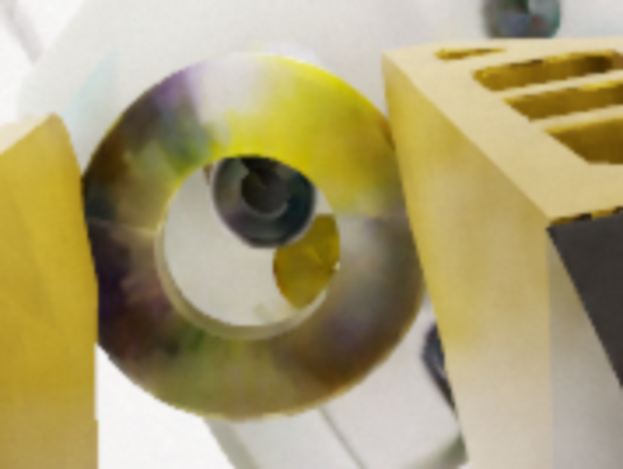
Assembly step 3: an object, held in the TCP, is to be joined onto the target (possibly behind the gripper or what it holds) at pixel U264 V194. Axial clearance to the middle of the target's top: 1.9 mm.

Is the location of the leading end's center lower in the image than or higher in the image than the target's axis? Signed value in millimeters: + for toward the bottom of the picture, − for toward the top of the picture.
4.0
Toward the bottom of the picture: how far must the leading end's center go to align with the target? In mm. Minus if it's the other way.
-4.0
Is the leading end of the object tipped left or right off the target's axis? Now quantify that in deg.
1° right
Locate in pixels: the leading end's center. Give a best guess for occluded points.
[247, 236]
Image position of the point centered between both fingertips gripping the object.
[231, 139]
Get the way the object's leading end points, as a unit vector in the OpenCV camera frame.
[0.05, -0.16, 0.99]
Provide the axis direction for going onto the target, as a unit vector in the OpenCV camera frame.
[0.03, -0.14, 0.99]
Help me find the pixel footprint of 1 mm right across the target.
9.9
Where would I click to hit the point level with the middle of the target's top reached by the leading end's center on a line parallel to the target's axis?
[247, 233]
